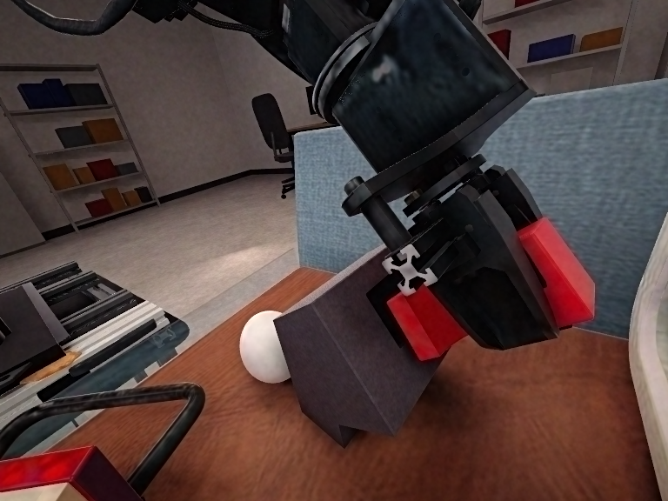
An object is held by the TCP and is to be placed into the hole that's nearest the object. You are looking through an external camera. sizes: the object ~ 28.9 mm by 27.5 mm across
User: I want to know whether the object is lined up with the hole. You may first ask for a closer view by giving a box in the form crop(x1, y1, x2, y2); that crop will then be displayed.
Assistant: crop(290, 150, 620, 480)
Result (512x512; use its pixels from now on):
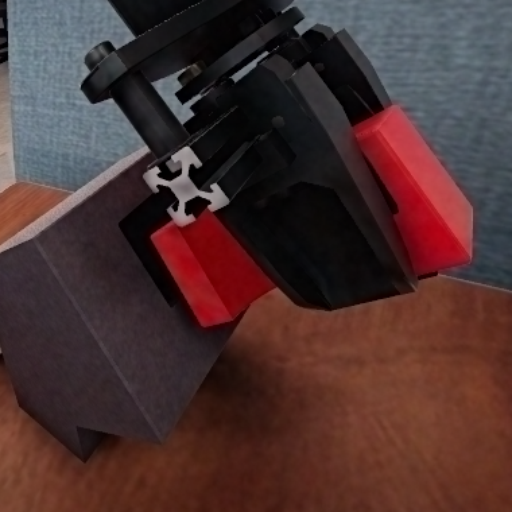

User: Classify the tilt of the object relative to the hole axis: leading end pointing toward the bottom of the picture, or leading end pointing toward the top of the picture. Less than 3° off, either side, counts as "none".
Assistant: Down

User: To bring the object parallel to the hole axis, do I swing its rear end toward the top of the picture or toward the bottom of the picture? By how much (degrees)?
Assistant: Down, 6°

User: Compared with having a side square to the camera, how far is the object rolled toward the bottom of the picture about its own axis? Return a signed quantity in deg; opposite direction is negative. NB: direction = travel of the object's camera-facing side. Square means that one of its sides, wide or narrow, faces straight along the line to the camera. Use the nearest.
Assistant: 12

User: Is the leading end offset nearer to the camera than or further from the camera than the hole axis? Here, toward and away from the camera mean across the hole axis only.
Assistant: Further

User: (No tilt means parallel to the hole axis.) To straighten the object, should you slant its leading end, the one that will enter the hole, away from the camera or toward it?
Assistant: away

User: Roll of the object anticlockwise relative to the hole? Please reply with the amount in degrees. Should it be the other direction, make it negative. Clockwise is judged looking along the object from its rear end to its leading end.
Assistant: -8

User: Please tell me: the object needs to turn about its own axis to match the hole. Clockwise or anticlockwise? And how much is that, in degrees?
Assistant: Anticlockwise, 8°
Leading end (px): (198, 260)
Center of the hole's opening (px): (170, 238)
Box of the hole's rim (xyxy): [117, 178, 217, 309]
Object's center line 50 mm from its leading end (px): (378, 191)
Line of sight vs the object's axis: 54°
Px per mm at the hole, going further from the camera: 2.3
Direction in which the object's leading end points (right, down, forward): [-0.57, 0.46, 0.69]
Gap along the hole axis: 6 mm
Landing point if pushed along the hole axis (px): (184, 263)
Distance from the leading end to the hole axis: 8 mm
